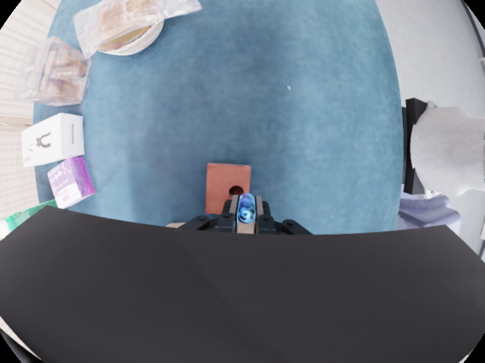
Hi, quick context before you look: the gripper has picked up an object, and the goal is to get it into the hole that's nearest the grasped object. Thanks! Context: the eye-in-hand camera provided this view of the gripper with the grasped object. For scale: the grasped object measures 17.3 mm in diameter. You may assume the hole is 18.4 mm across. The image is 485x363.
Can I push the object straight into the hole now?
No. Tilt the object's back end 4° right and 5° up in the image, pivoting on its leading end. Shift the object 11 mm left and 2 mm up in the image. Then guide it straight in.
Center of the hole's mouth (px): [236, 193]
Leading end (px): [246, 200]
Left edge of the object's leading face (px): [238, 200]
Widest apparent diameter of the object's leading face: 16 px
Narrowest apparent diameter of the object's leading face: 15 px
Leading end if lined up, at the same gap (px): [236, 198]
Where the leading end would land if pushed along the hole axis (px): [245, 195]
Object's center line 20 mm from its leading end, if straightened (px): [248, 205]
